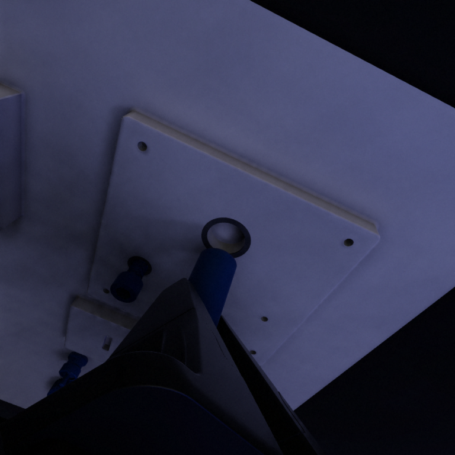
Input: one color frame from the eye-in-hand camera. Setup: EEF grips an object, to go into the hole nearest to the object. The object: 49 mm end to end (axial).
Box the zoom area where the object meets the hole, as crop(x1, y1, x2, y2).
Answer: crop(160, 200, 290, 330)
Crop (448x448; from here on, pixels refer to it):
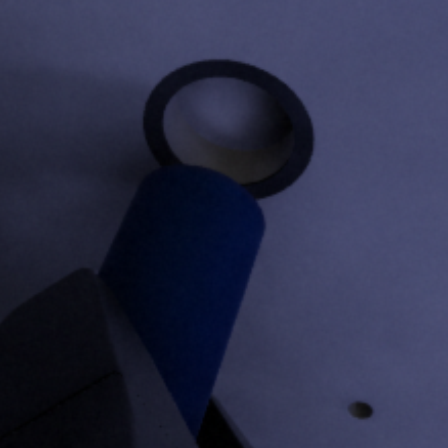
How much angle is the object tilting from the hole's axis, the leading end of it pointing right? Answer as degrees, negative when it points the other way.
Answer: 4
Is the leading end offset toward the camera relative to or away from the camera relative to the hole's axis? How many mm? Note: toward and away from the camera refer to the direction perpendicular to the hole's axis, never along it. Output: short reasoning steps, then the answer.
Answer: Leading end at (201, 210), hole at (227, 133)
Gap along the axis ≈ 11.8 mm
Pushed straight in, it lands at (219, 151)
Its miss has a component of 19.8 px away from the camera
Scale that way ≈ 6.16 px/mm
Offset = 19.8 / 6.16 = 3.2 mm
So: Away, 3.2 mm
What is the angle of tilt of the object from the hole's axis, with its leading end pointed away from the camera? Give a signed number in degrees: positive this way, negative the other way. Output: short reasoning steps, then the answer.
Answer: If it were straight, the object would be seen about 42° from end-on
It's seen about 50° from end-on
Its tail end leans 50 - 42 = 8° away from the camera, so its leading end points toward the camera
So: -8
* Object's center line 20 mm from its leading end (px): (147, 345)
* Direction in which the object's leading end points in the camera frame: [0.26, -0.64, 0.72]
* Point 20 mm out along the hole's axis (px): (195, 237)
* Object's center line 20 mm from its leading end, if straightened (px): (163, 332)
